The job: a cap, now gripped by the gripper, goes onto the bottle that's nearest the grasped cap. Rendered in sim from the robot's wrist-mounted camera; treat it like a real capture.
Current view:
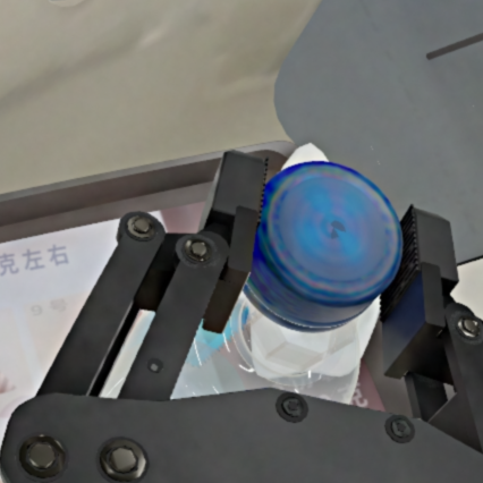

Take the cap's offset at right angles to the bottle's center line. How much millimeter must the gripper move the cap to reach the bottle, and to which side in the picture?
13.0 mm to the right

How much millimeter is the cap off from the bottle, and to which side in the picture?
13.0 mm to the left

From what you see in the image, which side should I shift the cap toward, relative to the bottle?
The right

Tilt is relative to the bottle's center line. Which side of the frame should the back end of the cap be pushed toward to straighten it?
Right

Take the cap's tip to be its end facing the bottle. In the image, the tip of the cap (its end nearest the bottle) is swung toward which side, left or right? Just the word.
right

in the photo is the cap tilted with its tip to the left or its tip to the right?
right
